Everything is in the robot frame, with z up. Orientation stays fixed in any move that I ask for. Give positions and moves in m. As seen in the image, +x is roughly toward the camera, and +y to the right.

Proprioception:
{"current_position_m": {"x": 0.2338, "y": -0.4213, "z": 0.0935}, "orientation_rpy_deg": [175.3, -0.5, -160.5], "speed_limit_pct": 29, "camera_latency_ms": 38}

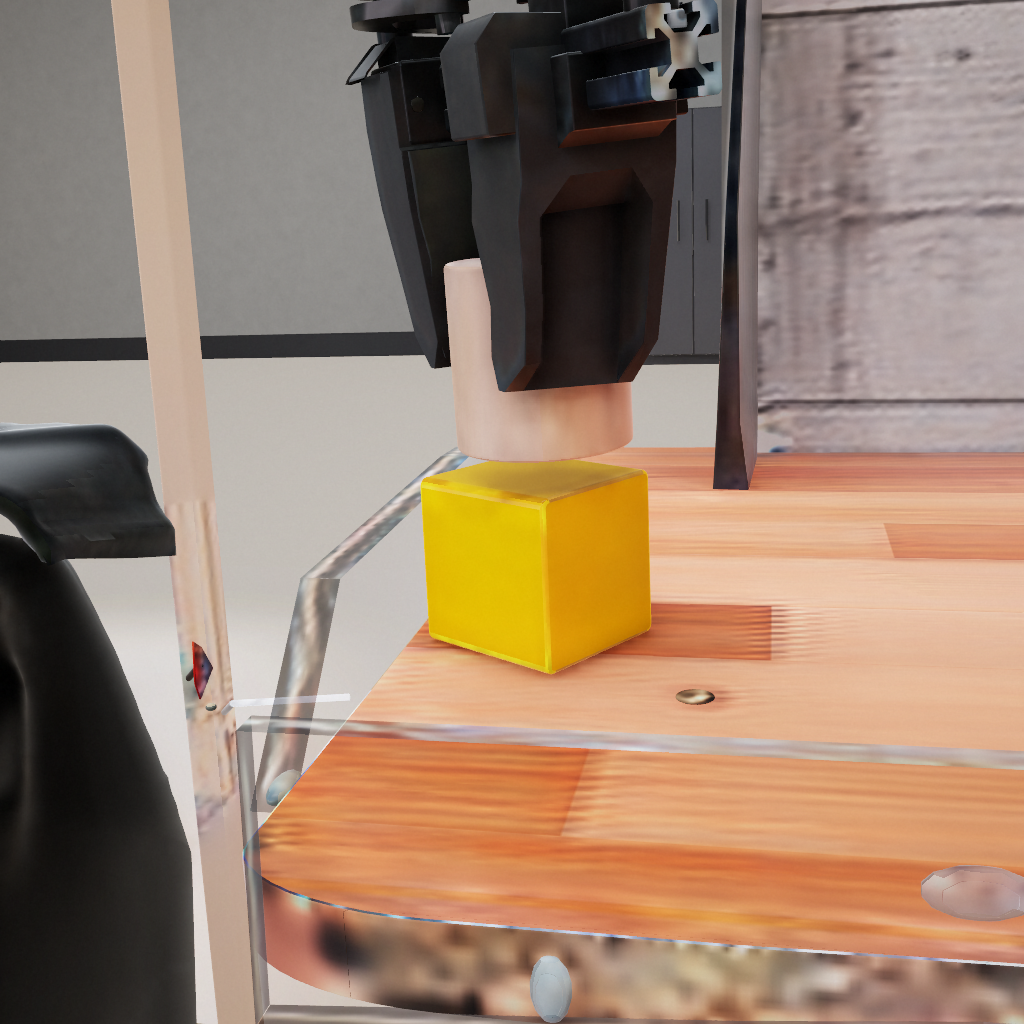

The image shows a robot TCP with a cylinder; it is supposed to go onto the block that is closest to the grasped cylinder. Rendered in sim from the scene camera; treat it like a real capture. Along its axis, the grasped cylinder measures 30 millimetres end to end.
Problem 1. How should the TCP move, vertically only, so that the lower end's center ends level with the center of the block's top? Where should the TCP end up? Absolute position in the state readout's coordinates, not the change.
{"x": 0.2338, "y": -0.4213, "z": 0.0865}
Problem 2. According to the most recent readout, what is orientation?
[175.3, -0.5, -160.5]
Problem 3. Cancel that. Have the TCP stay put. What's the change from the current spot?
{"x": 0.0000, "y": 0.0000, "z": 0.0000}
